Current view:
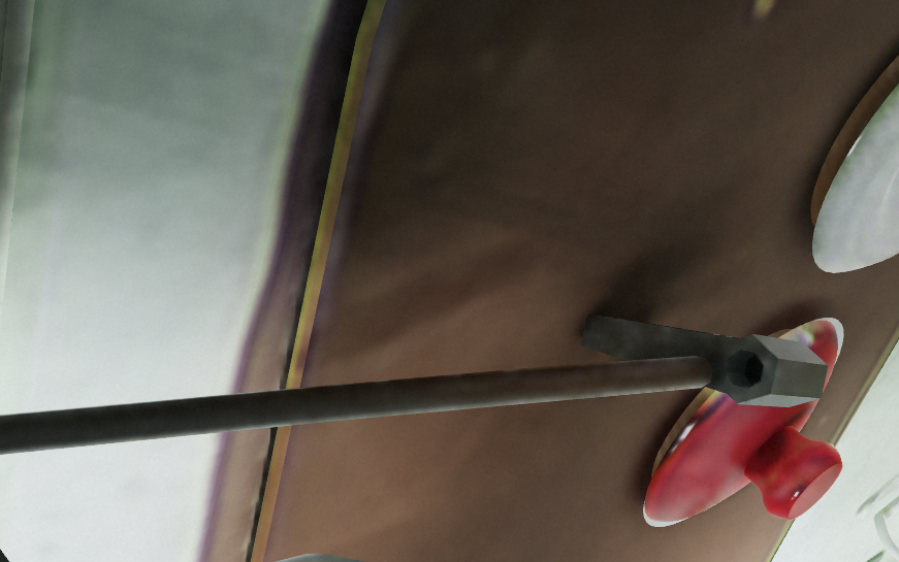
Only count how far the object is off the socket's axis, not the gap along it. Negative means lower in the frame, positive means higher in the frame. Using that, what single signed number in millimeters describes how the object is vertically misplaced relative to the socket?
-1 mm

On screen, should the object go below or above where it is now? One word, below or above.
above

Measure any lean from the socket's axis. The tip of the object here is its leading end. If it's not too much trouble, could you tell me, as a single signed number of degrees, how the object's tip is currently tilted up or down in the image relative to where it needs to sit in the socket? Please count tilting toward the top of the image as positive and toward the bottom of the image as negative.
+4°

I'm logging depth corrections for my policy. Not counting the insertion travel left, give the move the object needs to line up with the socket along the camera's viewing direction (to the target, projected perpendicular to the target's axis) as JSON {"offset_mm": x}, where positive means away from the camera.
{"offset_mm": -8}
